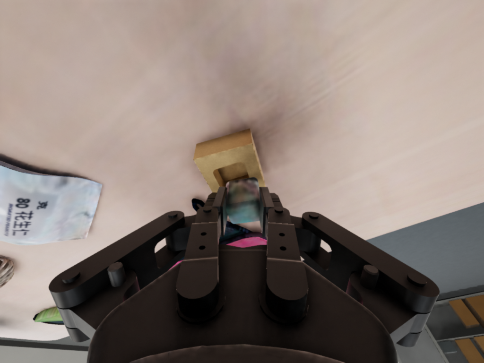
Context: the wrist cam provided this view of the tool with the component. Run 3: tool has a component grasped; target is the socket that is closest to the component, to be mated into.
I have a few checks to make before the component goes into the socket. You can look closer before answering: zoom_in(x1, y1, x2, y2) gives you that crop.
zoom_in(190, 140, 300, 250)
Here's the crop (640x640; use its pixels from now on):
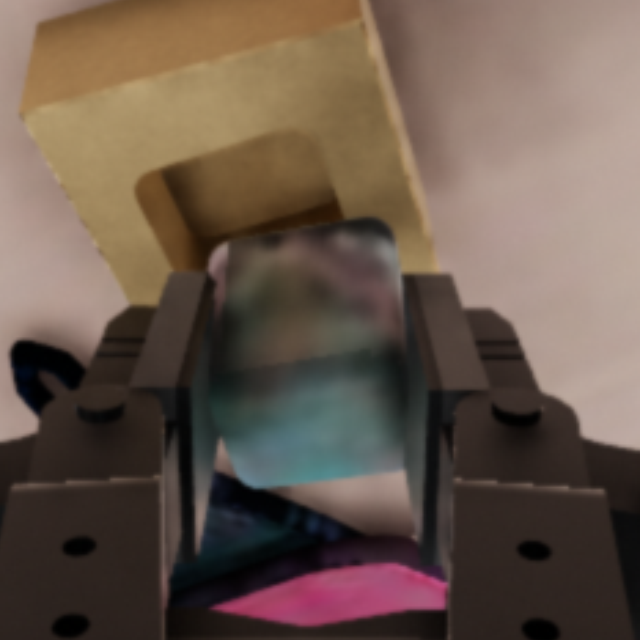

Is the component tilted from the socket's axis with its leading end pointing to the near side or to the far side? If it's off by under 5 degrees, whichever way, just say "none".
none

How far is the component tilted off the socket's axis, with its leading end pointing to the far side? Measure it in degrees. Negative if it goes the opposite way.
-1

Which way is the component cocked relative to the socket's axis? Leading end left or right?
right

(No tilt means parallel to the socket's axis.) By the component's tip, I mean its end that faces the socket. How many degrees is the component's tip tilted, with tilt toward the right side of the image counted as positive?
4°

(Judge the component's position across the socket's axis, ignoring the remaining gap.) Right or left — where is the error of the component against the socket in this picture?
Right

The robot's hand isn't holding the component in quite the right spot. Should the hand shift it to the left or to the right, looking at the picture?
It should shift it to the left.

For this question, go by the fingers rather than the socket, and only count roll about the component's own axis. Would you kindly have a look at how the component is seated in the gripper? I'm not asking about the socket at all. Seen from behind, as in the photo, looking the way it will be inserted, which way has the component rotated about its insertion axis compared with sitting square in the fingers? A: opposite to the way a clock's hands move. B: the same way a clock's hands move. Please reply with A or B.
A

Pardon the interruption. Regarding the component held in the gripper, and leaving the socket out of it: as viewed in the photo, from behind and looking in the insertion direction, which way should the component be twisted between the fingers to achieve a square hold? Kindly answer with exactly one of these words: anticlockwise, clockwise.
clockwise

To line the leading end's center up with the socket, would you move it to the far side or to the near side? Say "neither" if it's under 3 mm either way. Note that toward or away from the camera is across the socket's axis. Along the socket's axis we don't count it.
neither

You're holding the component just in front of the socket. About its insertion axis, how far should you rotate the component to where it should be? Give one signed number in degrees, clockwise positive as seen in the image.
-5°
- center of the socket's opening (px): (246, 220)
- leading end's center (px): (313, 283)
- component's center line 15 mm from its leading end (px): (312, 366)
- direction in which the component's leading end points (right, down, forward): [0.01, -0.71, 0.71]
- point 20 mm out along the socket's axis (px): (249, 319)
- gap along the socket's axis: 13.0 mm
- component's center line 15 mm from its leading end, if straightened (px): (320, 364)
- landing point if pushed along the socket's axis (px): (308, 221)
